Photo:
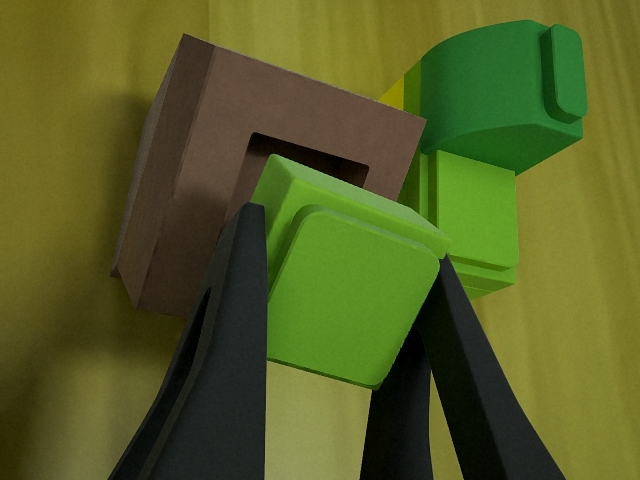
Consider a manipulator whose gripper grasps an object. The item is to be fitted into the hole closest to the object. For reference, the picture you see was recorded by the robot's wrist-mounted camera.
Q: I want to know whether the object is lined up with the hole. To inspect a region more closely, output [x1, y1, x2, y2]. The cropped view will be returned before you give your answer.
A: [110, 20, 500, 410]
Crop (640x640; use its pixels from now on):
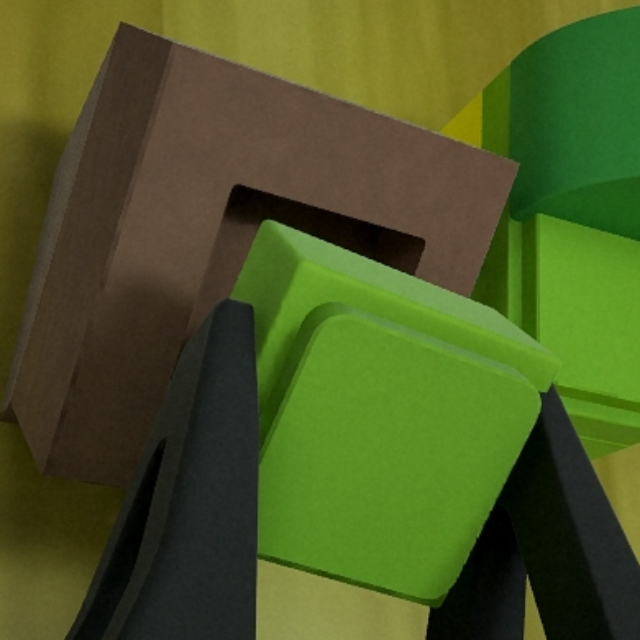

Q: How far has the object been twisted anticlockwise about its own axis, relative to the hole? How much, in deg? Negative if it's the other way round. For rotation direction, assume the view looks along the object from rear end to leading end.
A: -5

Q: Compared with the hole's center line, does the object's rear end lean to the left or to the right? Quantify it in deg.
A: 9 deg left

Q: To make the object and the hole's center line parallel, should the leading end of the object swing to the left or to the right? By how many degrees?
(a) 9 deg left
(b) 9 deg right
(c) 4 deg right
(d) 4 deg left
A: a

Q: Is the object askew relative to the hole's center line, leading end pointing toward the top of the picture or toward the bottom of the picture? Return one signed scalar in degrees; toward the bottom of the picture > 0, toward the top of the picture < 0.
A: 2

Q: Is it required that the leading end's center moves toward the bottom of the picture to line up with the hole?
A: yes

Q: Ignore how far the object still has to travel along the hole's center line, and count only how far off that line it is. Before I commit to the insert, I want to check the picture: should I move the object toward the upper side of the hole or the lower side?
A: Move it toward the lower side in the picture.

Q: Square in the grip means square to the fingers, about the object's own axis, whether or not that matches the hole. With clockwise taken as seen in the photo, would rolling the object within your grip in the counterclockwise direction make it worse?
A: No

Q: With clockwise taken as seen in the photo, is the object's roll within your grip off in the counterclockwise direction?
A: No
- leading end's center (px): [331, 385]
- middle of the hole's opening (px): [299, 317]
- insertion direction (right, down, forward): [-0.40, -0.35, 0.85]
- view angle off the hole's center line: 29 deg
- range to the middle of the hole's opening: 17.0 cm
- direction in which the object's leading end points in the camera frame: [-0.26, -0.33, 0.91]
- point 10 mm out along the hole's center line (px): [325, 339]
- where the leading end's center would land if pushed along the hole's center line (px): [244, 305]
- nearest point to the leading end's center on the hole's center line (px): [393, 396]
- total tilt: 9 deg
